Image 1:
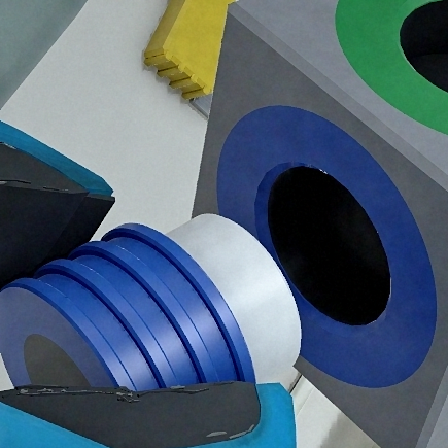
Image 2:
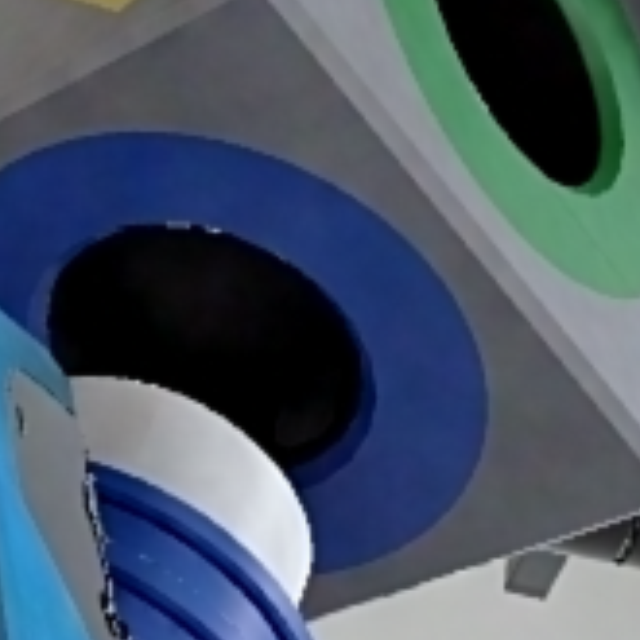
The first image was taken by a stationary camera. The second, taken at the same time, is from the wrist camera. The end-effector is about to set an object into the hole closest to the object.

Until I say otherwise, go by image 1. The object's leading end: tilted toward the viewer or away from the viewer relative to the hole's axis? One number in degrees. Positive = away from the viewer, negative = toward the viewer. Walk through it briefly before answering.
Leading end at [244, 291]
30 mm back along its center line: [110, 371]
If it were straight, that would be at [113, 367]
The difference has a component of 5.8 px away from the viewer
At about 2.7 px/mm, that's 5.8 / 2.7 = 2.1 mm
Its back end leans asin(2.1 / 30) = 4° that way, so its leading end points toward the viewer
So: -4
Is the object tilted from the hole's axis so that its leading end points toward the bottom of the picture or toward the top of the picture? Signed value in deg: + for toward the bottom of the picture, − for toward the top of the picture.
-1
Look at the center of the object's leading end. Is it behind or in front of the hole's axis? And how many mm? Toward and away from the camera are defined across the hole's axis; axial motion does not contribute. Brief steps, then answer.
Image 1: leading end at [244, 291], hole at [320, 250]
Image 2: leading end at [148, 500], hole at [197, 365]
Let g be the gap along the axis, d the offset away from image 1's camera, and s the offset downward in image 1
s ≈ -0.4 mm
In image 1 it looks 15.6 mm out along the axis: 0.81 g + 0.58 d = 15.6
In image 2 it looks -0.3 mm across the axis (right is positive): -0.93 d + 0.37 s = -0.3
Solving: g = 19.1 mm, d = 0.2 mm
So: behind, 0.2 mm
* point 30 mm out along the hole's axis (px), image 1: [200, 319]
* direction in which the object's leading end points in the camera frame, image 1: [0.70, -0.45, 0.55]
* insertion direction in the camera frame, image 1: [0.67, -0.42, 0.61]
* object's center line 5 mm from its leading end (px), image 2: [130, 540]
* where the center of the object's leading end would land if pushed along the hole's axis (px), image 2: [195, 361]
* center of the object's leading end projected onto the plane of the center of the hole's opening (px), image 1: [319, 249]
